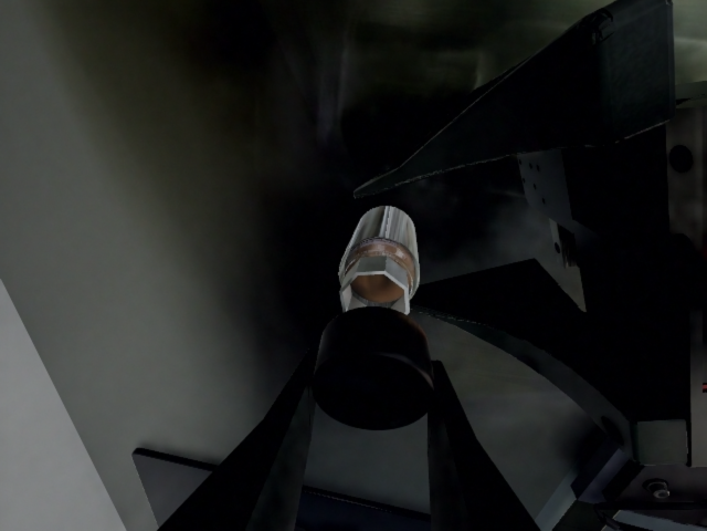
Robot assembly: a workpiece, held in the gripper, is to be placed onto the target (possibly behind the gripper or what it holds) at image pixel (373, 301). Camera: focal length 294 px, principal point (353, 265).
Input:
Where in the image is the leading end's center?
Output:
(373, 347)
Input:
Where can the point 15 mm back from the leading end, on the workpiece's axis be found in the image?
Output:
(372, 384)
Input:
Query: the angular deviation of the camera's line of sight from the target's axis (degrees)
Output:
32°
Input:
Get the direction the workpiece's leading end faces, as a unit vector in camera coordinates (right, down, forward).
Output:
[0.07, -0.52, 0.85]
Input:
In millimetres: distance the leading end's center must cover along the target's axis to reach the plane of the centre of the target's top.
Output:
27.9 mm
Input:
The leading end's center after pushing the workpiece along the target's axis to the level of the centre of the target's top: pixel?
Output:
(379, 304)
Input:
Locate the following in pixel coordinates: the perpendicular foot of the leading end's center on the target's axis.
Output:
(366, 344)
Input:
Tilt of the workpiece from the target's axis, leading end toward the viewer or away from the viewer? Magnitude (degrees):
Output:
toward, 6°
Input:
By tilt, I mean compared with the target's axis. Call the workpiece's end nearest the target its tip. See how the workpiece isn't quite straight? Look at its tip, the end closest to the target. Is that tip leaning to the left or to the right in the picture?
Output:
Left
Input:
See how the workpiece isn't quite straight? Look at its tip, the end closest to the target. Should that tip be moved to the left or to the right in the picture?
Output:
Right
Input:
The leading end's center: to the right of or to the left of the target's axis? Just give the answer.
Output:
right
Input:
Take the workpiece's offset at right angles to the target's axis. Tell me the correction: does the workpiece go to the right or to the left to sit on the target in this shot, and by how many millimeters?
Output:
To the left, 2.6 millimeters
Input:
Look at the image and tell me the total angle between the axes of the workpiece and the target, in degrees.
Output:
8°
